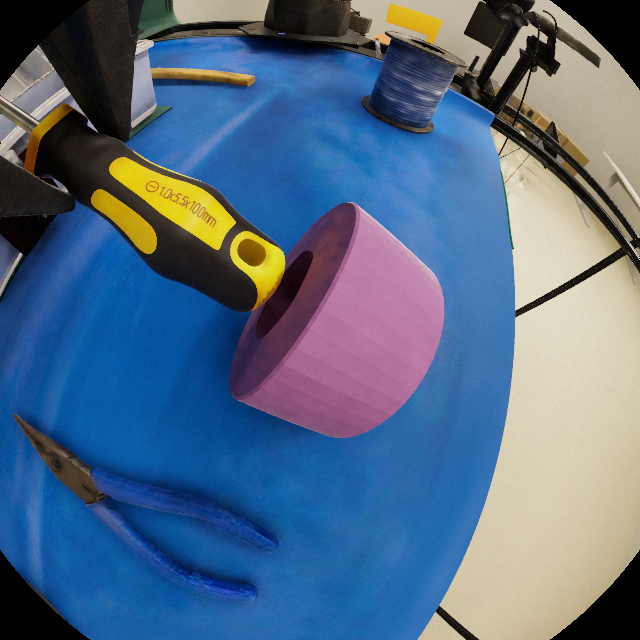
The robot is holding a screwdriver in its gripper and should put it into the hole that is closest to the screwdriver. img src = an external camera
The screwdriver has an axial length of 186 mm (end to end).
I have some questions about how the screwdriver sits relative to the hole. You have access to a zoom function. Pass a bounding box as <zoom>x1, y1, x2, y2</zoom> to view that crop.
<zoom>50, 40, 370, 360</zoom>
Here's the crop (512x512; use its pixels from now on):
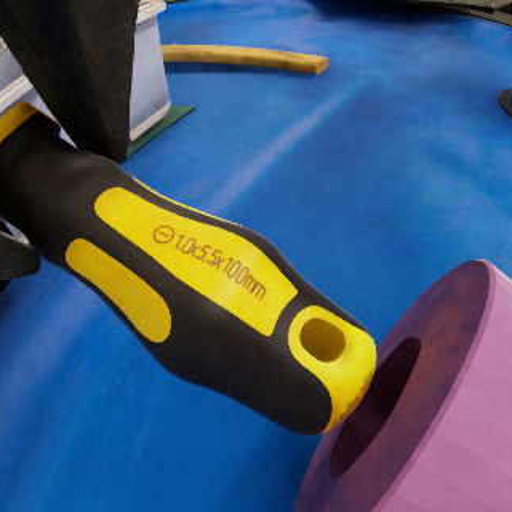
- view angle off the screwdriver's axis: 70.0°
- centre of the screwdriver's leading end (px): (354, 397)
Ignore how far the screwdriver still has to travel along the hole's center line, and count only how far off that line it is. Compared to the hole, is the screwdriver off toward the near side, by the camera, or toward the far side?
Toward the far side, 4.0 mm.
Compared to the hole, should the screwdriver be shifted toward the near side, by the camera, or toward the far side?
Toward the near side, 4.0 mm.
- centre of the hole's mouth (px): (370, 404)
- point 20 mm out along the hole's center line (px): (277, 347)
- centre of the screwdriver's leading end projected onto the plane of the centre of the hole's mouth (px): (365, 404)
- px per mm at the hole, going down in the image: 5.5
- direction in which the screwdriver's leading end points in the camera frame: [0.70, 0.48, 0.53]
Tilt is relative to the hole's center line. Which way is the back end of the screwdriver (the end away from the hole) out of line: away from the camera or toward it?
Toward it
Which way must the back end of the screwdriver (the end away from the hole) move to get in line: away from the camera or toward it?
Away from the camera
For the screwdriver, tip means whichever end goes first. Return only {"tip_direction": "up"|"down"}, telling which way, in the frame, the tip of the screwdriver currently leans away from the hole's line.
{"tip_direction": "down"}
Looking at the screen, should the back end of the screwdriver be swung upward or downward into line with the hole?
downward
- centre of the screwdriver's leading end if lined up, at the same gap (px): (359, 397)
